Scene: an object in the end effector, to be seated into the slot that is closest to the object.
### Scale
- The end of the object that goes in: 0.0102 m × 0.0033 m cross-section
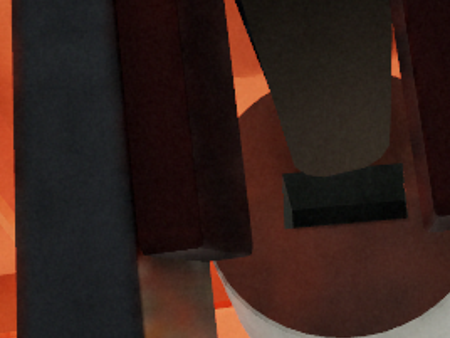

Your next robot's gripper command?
Roll the object 9° clockwise, as seen from its back end. Then slide it straight in.
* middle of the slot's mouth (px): (344, 195)
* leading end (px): (341, 157)
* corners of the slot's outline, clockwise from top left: (282, 173), (402, 162), (408, 218), (284, 229)
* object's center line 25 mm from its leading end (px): (318, 35)
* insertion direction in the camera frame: [0.09, 0.54, 0.84]
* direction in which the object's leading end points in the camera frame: [0.09, 0.55, 0.83]
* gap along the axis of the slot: 9.8 mm
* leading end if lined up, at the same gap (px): (337, 158)
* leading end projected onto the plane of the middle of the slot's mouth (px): (348, 195)
